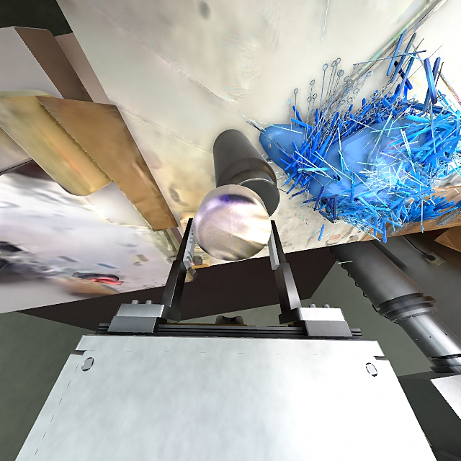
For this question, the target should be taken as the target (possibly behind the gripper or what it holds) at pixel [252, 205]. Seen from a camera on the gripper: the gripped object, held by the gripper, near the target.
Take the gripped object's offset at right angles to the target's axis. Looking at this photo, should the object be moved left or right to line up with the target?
It should be moved right.
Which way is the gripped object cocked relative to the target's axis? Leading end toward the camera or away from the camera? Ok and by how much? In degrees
Away, 12°
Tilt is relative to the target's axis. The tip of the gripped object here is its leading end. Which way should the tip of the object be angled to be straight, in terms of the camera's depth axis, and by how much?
Toward the camera, 12°
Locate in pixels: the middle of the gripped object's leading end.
[232, 218]
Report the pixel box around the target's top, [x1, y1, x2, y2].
[225, 178, 280, 225]
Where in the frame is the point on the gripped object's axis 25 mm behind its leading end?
[231, 232]
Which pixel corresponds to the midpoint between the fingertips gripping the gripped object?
[231, 223]
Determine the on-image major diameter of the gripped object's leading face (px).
68 px
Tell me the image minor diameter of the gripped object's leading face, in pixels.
59 px
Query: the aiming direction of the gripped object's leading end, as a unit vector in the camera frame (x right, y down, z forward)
[0.03, -0.57, 0.82]
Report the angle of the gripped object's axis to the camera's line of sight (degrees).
30°
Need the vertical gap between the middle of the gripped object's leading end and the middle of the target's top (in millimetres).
13.1 mm
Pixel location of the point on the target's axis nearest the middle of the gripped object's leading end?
[255, 212]
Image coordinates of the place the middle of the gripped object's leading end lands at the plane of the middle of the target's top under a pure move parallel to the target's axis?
[230, 210]
